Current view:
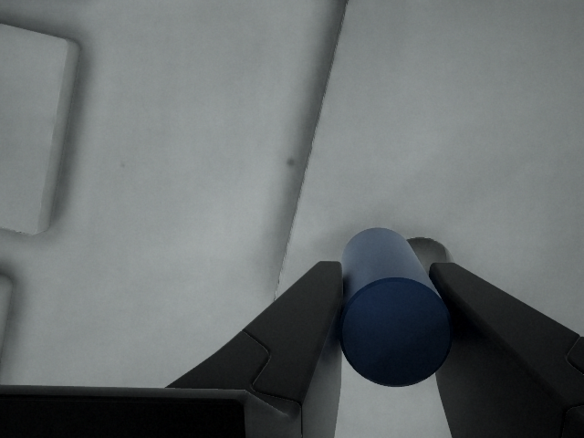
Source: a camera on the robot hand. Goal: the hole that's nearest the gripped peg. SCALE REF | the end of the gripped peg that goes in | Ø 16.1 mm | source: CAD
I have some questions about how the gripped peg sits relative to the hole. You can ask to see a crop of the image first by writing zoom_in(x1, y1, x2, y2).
zoom_in(220, 160, 490, 430)
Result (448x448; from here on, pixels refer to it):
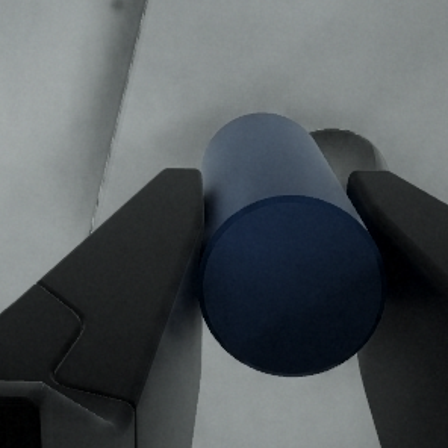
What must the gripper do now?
Shift the gripped peg 10.5 mm to the right and 4.8 mm toward the bottom of the picture. Then slide it straight in.
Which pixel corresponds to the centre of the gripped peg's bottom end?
(262, 172)
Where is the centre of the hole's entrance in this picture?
(330, 186)
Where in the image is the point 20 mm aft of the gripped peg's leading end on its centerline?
(270, 206)
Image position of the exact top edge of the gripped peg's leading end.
(263, 111)
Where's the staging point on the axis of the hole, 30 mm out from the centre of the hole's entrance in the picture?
(359, 248)
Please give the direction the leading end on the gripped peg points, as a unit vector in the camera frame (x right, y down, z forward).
[0.09, -0.13, 0.99]
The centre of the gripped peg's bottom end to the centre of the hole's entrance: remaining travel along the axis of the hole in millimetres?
Hard to tell from nearly end-on: probably 4 to 21 mm. A look from the side would help.
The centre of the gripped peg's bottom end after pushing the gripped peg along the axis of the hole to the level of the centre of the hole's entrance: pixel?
(257, 152)
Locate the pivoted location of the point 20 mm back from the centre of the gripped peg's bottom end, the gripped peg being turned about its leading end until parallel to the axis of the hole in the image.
(270, 211)
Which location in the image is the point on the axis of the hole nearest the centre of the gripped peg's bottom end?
(341, 209)
